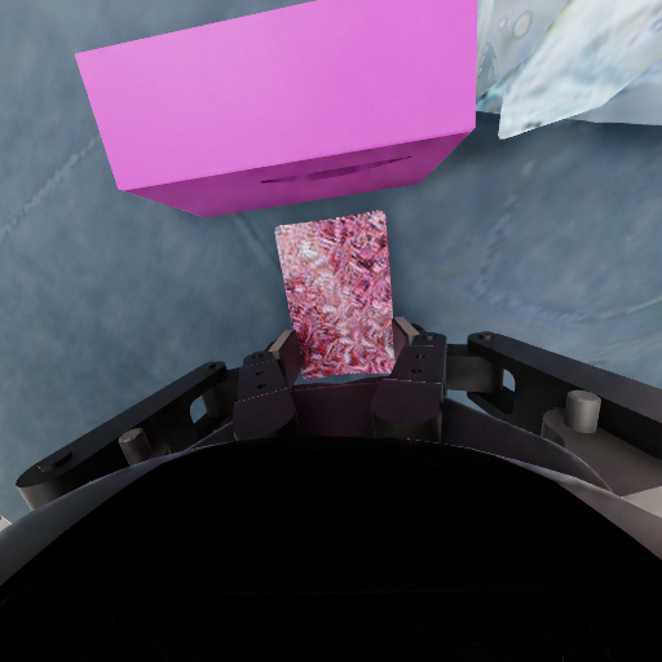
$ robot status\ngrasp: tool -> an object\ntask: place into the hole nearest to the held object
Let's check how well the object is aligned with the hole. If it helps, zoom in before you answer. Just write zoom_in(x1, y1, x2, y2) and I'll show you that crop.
zoom_in(200, 100, 520, 420)
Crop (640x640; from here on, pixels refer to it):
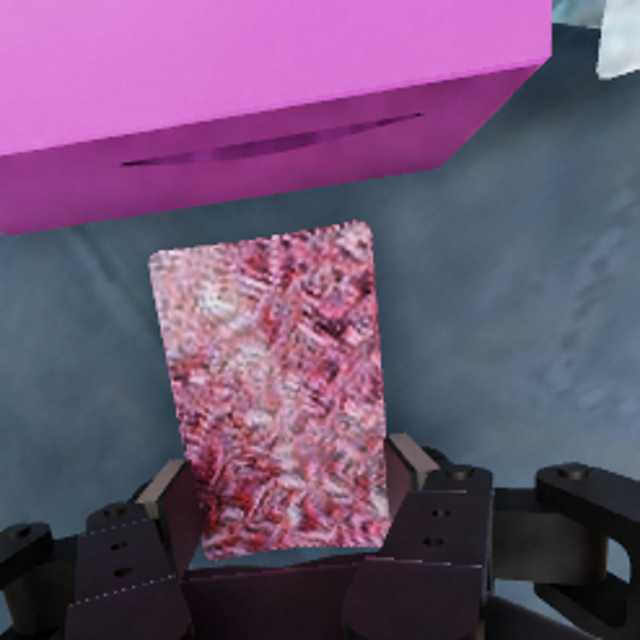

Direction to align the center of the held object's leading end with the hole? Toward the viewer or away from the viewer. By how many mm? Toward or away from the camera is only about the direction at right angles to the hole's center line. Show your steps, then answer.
Leading end at (256, 237), hole at (264, 147)
Gap along the axis ≈ 10.9 mm
Pushed straight in, it lands at (250, 189)
Its miss has a component of 38.5 px away from the viewer
Scale that way ≈ 1.39 px/mm
Offset = 38.5 / 1.39 = 27.7 mm
Answer: toward, 27.7 mm

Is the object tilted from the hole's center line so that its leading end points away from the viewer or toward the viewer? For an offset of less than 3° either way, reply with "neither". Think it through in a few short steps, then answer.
If it were straight, the object would be seen about 81° from end-on
It's seen about 82° from end-on
Its back end leans 82 - 81 = 1° away from the viewer, so its leading end points toward the viewer
Answer: neither

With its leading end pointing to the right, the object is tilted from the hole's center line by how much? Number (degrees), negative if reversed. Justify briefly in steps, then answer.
Leading end at (256, 237)
50 mm back along its center line: (282, 429)
If it were straight, that would be at (280, 429)
The difference has a component of 1.7 px to the right
At about 3.59 px/mm, that's 1.7 / 3.59 = 0.5 mm
Its back end leans asin(0.5 / 50) = 1° that way, so its leading end points to the left
Answer: -1
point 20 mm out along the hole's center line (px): (277, 258)
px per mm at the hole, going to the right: 5.3
